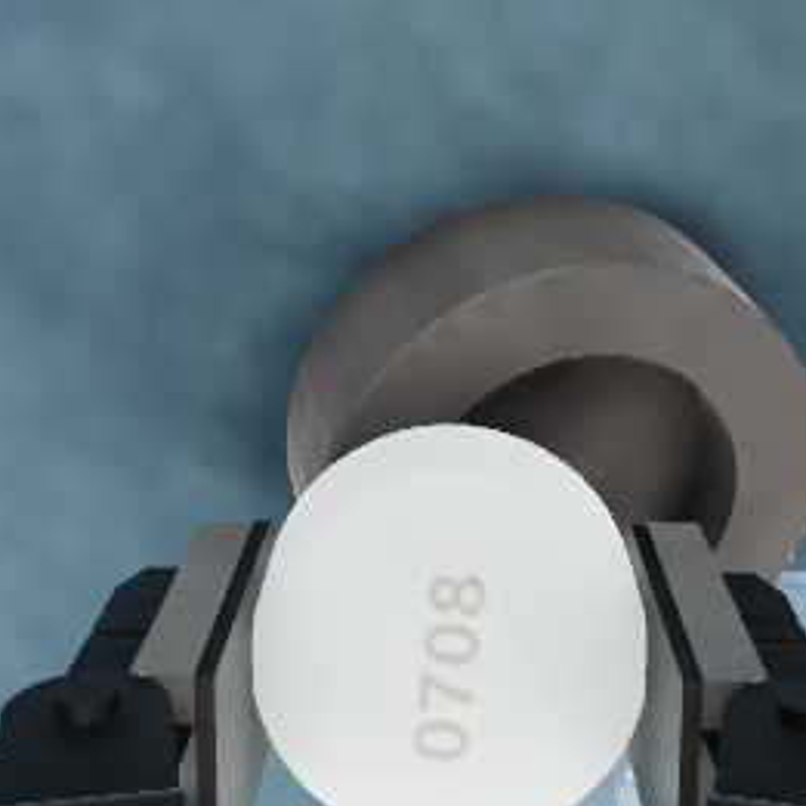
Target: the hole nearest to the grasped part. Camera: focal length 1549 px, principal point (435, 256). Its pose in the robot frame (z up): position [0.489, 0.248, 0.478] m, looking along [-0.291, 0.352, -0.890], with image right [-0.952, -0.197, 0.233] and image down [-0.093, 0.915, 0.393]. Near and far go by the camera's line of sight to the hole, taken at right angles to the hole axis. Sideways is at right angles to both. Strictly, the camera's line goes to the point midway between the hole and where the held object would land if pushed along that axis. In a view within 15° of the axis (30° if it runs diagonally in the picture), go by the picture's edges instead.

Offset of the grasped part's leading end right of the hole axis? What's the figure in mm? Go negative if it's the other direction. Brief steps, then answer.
Leading end at (449, 593), hole at (577, 507)
Gap along the axis ≈ 12.0 mm
Pushed straight in, it lands at (422, 527)
Its miss has a component of 148.0 px left
Scale that way ≈ 9.32 px/mm
Offset = 148.0 / 9.32 = 15.9 mm
=> -15.9
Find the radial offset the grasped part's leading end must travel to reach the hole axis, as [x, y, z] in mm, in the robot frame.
[-17.0, -3.4, 0.0]
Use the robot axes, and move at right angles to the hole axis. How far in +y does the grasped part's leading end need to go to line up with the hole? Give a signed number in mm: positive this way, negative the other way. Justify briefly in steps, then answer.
Move right ≈ 15.9 mm, along [-0.82, -0.57, 0.00]
Move away from the camera ≈ 7.0 mm, along [-0.57, 0.82, 0.00]
y: 15.9 × -0.57 + 7.0 × 0.82 = -3.3 mm
=> -3.3
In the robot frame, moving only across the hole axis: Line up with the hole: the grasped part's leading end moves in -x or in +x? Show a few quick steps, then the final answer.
Move right ≈ 15.9 mm, along [-0.82, -0.57, 0.00]
Move away from the camera ≈ 7.0 mm, along [-0.57, 0.82, 0.00]
x: 15.9 × -0.82 + 7.0 × -0.57 = -17.0 mm
=> -x
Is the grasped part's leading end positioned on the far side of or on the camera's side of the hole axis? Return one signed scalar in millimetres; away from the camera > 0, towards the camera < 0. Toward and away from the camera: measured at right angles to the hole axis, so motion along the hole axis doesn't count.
-7.0
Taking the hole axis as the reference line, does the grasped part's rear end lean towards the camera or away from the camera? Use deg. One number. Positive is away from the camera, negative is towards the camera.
-17
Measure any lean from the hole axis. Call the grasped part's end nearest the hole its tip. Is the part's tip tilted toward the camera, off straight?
No.
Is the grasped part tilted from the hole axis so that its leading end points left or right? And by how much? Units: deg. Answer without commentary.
Right, 8°
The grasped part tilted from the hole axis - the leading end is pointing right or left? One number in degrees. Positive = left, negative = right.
-8
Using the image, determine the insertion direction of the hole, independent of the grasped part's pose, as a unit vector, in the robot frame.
[0.00, 0.00, -1.00]
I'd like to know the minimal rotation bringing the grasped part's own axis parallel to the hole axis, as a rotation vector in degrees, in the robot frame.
[-10, -16, 0]
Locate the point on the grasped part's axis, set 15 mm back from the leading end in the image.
(449, 661)
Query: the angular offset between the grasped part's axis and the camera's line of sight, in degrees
23°
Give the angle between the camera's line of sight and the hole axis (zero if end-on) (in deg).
38°
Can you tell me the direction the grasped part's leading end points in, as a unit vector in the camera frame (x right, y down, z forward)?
[0.01, -0.19, 0.98]
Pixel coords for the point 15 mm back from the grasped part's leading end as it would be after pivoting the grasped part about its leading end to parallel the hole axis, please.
(489, 690)
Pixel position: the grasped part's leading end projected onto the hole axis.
(615, 571)
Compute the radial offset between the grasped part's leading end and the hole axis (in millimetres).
17.4 mm
